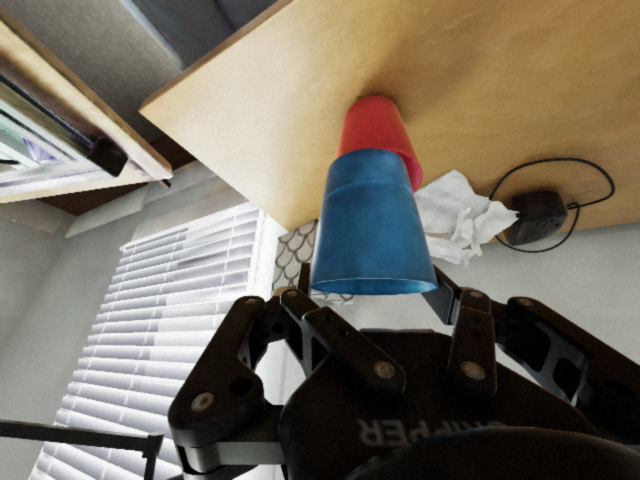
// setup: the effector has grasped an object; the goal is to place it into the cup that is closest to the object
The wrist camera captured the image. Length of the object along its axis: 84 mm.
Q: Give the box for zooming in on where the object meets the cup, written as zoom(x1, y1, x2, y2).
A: zoom(200, 0, 570, 370)
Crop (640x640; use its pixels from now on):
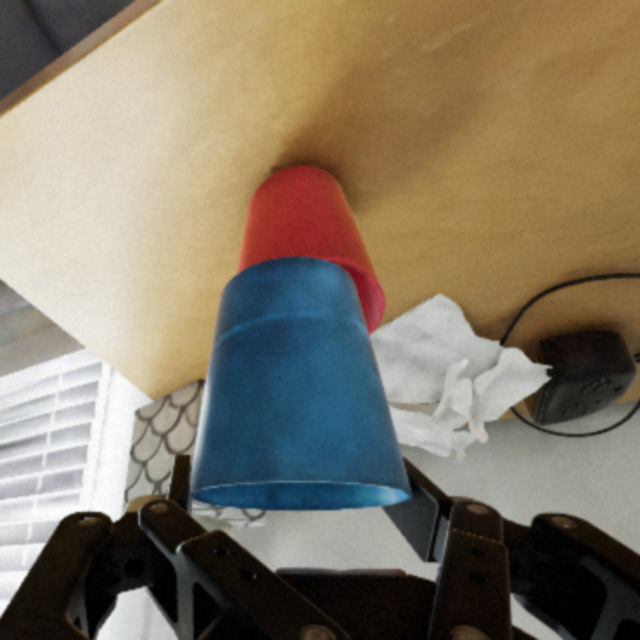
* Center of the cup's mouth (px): (304, 320)
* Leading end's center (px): (285, 301)
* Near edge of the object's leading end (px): (280, 256)
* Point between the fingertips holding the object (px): (282, 467)
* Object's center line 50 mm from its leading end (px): (290, 411)
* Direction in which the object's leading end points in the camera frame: [0.03, -0.95, 0.33]
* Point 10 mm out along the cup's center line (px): (305, 335)
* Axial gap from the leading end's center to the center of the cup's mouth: 16.2 mm
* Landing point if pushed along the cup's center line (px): (284, 273)

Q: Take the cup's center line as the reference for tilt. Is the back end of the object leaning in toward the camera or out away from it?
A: away

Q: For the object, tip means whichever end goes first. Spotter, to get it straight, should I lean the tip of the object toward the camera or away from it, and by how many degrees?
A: Away from the camera, 8°

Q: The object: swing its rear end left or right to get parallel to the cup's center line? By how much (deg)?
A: Right, 1°

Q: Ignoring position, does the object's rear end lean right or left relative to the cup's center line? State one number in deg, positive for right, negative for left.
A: -1

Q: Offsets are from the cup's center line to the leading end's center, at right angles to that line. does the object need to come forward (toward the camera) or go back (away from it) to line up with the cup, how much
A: back, 33.6 mm

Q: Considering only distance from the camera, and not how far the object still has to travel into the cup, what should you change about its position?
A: Move it farther from the camera

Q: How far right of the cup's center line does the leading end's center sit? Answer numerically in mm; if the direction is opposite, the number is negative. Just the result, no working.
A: -7.7

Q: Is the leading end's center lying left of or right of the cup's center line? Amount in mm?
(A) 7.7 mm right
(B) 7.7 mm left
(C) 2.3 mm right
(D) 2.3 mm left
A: B
